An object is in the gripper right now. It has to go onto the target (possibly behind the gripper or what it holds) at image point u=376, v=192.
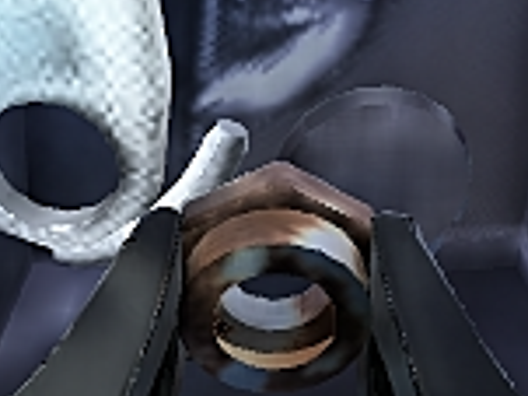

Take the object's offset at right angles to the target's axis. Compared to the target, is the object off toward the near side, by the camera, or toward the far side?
Toward the near side, 5.6 mm.

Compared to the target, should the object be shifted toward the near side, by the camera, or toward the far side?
Toward the far side, 5.6 mm.

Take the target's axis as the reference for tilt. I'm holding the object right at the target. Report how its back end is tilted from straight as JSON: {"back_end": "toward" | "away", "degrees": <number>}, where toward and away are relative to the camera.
{"back_end": "toward", "degrees": 4}

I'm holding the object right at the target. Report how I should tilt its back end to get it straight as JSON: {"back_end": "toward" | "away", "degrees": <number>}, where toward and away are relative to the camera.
{"back_end": "away", "degrees": 4}

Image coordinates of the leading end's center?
(275, 253)

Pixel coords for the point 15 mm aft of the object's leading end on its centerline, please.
(274, 318)

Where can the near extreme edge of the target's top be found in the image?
(363, 106)

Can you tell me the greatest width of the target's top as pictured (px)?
195 px

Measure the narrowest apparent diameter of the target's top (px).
158 px

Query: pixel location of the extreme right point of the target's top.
(471, 170)

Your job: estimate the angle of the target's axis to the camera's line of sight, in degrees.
32°

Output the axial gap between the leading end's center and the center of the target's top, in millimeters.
19.5 mm

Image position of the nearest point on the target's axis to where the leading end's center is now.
(397, 264)

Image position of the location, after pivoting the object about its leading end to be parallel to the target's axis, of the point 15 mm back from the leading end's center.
(279, 325)

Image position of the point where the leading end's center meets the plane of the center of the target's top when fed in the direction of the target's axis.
(271, 180)
